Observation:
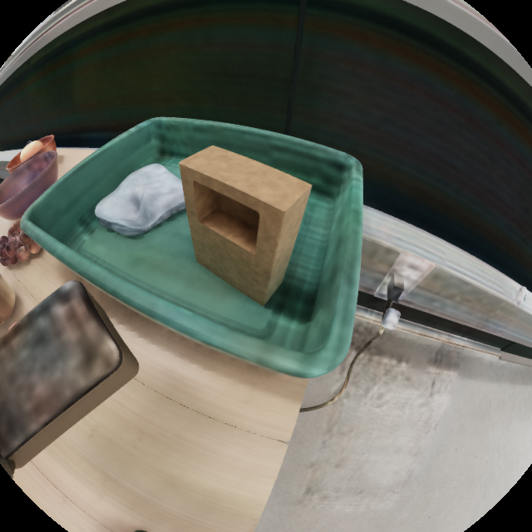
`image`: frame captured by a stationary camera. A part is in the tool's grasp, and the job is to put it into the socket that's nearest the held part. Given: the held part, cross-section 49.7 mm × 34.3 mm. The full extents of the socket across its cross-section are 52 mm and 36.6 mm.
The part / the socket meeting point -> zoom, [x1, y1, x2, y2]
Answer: [0, 130, 320, 450]
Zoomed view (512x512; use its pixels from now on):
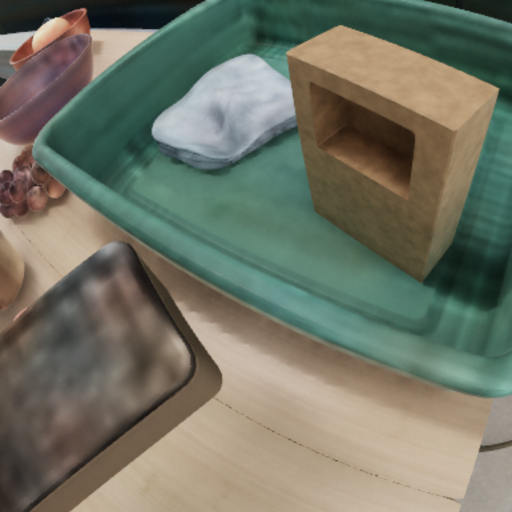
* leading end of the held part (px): [175, 312]
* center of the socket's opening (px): [358, 140]
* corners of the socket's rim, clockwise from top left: [308, 80], [416, 133], [408, 200], [316, 146]
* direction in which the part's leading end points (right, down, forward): [0.64, -0.52, 0.57]
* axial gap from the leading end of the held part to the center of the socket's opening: 92.2 mm
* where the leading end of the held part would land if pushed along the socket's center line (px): [358, 141]
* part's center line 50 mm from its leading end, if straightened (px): [85, 416]
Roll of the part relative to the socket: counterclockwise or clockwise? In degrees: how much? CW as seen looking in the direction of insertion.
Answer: clockwise, 9°
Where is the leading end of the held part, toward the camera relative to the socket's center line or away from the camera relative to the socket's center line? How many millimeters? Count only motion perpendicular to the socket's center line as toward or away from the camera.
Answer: away, 0.4 mm
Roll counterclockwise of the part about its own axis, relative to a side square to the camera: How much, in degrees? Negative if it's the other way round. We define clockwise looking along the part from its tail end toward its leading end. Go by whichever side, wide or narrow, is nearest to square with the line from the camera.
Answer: +26
